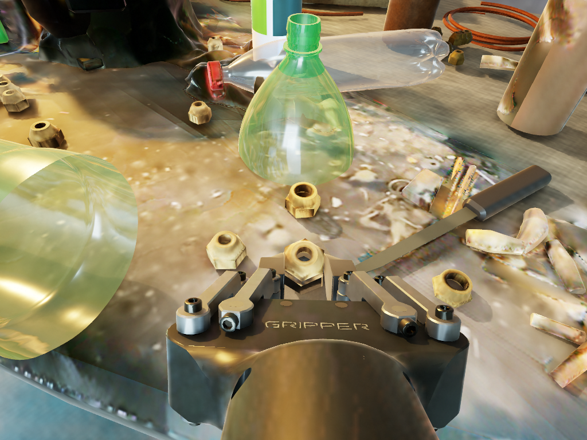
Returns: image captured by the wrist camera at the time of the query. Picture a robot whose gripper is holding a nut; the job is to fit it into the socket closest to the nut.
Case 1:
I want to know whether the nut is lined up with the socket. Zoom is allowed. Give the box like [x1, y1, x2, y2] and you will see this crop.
[250, 230, 350, 330]
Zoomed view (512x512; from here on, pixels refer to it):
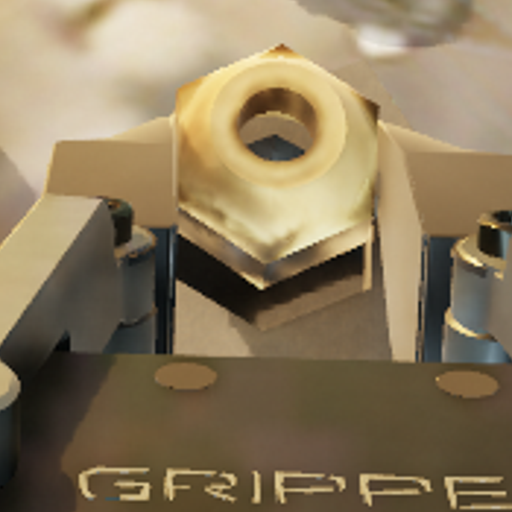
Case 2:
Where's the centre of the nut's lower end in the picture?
[269, 181]
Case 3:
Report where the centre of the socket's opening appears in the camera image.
[269, 228]
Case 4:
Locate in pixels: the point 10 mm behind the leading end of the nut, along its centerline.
[274, 151]
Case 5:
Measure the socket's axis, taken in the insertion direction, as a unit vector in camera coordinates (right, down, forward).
[-0.04, 0.68, 0.73]
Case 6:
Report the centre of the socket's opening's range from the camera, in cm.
24.2 cm
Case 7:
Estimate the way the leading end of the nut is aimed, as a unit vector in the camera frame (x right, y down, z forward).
[-0.03, 0.46, 0.89]
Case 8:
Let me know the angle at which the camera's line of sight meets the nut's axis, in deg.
21
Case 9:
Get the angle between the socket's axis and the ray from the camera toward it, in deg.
35
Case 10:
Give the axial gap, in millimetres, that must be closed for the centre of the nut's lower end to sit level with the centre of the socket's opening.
5.7 mm
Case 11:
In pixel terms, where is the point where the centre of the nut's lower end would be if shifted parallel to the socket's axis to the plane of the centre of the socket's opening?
[267, 208]
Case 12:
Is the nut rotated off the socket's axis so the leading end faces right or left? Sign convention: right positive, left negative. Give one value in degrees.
-1
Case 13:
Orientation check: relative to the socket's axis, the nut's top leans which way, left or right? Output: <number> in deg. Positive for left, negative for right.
-1
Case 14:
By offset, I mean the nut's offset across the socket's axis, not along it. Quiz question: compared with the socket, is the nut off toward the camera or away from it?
Away from it
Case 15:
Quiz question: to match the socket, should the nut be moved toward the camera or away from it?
Toward it
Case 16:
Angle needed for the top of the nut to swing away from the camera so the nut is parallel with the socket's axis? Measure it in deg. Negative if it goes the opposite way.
+16
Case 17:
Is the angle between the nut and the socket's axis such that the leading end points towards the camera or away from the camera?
Away
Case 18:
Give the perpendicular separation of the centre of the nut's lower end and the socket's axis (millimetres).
2.9
